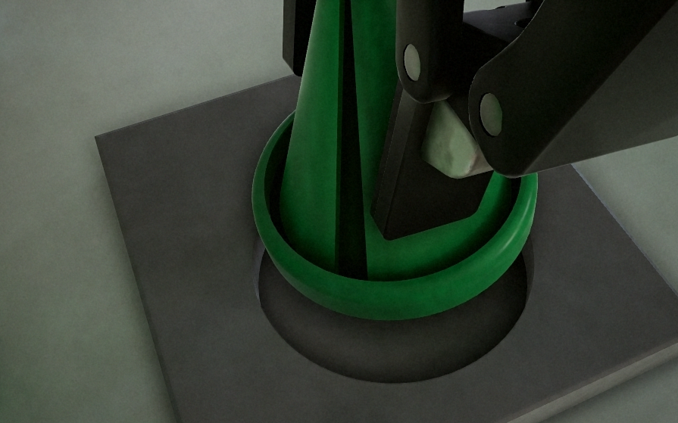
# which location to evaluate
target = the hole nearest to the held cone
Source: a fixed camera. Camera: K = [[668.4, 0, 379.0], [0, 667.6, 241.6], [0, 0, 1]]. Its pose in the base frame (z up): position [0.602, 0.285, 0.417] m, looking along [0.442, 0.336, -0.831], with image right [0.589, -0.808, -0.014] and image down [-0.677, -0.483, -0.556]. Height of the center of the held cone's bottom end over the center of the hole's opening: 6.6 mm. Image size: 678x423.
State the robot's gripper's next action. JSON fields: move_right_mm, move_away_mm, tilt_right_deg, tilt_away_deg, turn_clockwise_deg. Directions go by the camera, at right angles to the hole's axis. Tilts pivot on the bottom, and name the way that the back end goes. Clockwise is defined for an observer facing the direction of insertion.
{"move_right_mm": -0.5, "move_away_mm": -12.1, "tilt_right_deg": 6, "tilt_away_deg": 2, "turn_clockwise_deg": 0}
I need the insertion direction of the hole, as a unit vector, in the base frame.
[0.00, 0.00, -1.00]
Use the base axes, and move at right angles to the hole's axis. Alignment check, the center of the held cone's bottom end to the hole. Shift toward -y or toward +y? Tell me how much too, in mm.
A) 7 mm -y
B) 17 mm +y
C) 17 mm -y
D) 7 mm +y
A
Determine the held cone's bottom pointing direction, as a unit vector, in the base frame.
[0.08, -0.06, -0.99]
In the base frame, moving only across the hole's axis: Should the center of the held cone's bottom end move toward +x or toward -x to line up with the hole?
-x
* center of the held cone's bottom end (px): (394, 196)
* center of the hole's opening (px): (392, 250)
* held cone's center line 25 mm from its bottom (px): (384, 131)
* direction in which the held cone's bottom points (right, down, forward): [0.11, 0.53, 0.84]
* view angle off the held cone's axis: 36 degrees
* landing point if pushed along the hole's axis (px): (394, 211)
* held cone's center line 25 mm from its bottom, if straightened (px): (395, 127)
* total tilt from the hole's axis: 6 degrees
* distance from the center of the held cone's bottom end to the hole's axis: 12 mm
